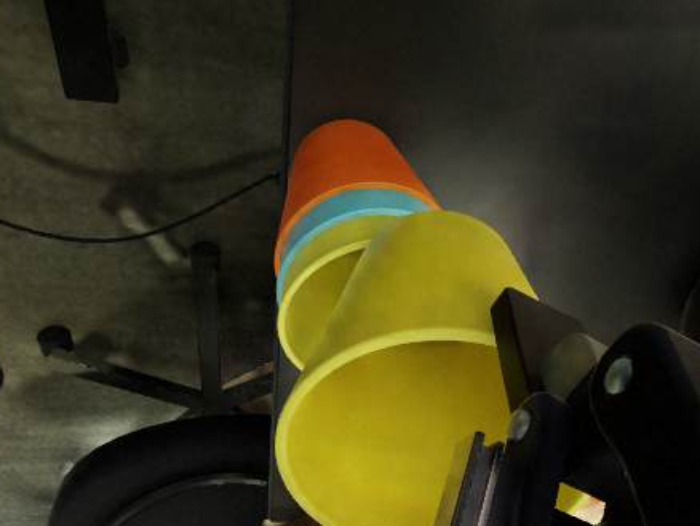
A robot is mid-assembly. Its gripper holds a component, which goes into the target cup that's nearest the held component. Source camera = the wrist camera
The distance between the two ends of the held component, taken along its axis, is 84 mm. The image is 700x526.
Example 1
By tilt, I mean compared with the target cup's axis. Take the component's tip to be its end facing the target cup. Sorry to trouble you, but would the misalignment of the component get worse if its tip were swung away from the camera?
Yes
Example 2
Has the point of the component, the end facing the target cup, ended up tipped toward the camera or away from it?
Away from it
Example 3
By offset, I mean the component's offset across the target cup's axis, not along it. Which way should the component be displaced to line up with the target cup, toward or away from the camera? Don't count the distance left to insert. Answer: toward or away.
away
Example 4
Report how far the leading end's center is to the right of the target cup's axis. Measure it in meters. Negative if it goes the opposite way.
0.024
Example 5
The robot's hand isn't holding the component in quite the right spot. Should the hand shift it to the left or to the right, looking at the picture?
It should shift it to the left.
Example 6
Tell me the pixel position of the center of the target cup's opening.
[381, 323]
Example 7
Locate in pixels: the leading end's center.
[436, 281]
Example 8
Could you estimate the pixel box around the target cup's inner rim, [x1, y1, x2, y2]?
[284, 245, 472, 386]
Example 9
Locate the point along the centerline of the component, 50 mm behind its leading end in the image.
[438, 372]
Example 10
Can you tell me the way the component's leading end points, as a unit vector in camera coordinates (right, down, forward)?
[0.01, -0.59, 0.81]
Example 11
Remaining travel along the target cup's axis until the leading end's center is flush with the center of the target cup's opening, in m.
0.009 m
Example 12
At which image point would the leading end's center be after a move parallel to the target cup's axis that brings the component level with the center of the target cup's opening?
[431, 265]
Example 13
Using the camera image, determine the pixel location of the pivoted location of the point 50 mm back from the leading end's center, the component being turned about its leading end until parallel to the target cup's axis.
[473, 388]
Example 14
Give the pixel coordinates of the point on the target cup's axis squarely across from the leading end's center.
[385, 339]
